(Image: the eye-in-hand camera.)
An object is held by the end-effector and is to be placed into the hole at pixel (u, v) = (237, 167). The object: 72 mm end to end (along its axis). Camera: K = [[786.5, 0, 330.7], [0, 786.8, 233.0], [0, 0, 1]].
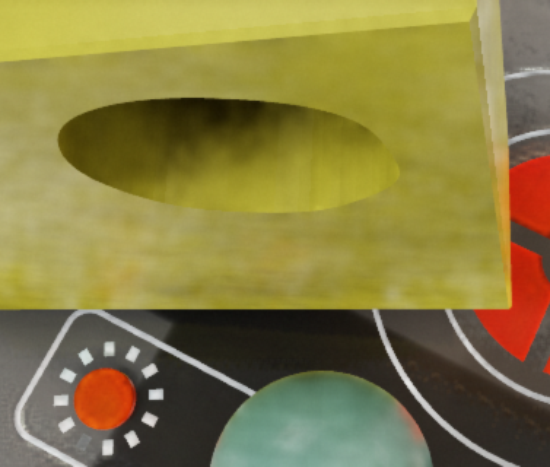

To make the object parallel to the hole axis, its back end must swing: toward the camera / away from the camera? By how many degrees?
toward, 1°
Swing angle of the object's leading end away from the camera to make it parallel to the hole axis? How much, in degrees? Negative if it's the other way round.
1
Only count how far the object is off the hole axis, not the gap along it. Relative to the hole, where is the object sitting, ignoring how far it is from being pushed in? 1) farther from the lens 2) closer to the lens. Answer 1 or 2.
1
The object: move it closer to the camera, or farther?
Closer
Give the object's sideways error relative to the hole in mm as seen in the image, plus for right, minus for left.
+9 mm
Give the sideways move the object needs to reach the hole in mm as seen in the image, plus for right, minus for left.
-9 mm
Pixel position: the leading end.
x=325, y=371
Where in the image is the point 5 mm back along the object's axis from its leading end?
x=324, y=419
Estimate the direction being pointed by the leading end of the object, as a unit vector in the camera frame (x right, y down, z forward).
[0.03, -0.97, 0.23]
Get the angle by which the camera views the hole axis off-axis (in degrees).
71°
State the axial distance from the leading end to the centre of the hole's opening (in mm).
16 mm
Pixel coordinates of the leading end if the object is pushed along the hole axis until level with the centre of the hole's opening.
x=331, y=225
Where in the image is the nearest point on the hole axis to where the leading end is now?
x=225, y=349
